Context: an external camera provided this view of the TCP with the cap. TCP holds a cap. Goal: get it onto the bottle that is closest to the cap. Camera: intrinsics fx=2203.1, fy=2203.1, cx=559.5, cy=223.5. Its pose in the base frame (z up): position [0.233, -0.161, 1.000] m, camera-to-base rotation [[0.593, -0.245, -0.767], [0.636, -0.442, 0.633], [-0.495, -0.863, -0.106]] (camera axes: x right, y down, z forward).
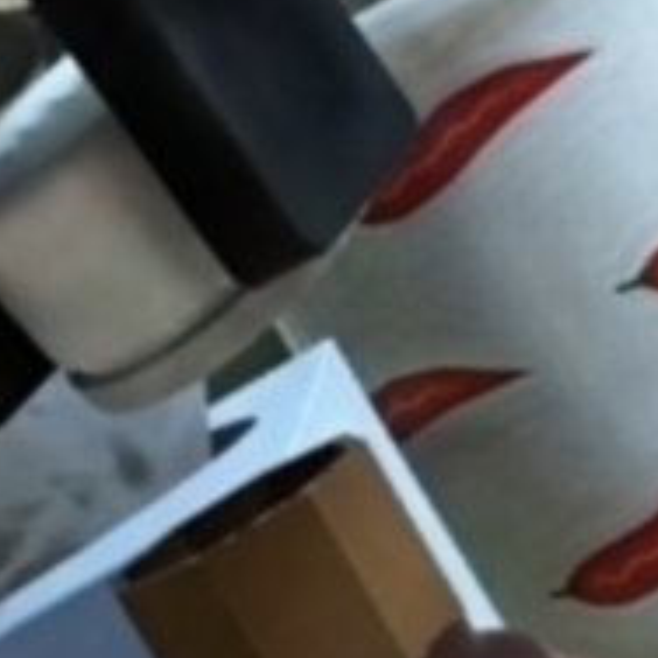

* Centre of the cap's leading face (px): [235, 274]
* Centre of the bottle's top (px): [234, 511]
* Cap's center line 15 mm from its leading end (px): [105, 139]
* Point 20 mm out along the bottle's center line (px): [107, 299]
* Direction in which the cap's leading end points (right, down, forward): [0.61, 0.70, 0.39]
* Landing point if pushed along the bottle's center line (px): [342, 454]
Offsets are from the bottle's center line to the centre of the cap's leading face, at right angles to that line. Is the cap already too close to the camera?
Yes
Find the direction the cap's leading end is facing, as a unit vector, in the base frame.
[-0.11, 0.32, -0.94]
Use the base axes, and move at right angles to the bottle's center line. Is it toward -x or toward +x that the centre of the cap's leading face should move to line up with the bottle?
-x
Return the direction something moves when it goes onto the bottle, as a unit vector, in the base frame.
[0.00, 0.00, -1.00]
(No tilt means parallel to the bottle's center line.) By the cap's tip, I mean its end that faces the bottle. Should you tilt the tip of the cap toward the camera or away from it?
toward
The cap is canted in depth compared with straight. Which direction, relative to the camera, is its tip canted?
Away from the camera
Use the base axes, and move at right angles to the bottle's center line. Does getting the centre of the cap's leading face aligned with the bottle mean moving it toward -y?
Yes
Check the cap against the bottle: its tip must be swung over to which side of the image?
Left
